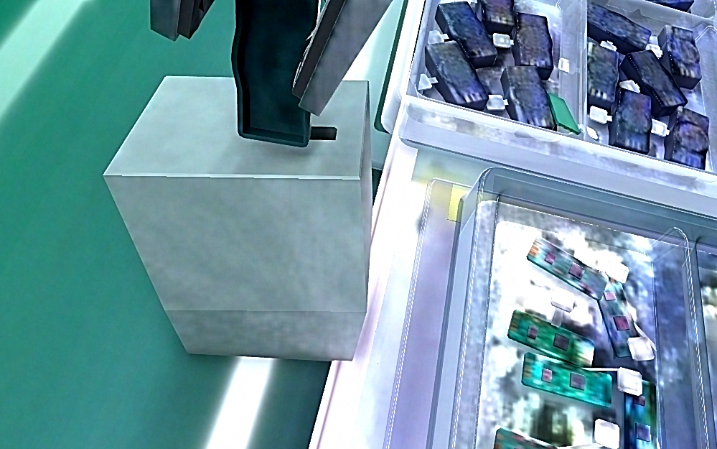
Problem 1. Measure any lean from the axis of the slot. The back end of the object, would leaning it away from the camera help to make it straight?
No
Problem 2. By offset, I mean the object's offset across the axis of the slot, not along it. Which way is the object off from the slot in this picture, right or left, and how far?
Left, 5 mm
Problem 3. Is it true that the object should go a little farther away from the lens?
Yes
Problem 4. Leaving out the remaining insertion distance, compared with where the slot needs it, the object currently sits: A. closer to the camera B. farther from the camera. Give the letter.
A
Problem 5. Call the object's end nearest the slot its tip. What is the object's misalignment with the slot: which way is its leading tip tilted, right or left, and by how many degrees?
Left, 10 degrees
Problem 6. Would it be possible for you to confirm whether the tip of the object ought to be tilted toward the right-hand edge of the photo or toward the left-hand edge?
It ought to be tilted toward the right-hand edge.
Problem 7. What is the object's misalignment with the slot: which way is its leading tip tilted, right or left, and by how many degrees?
Left, 10 degrees
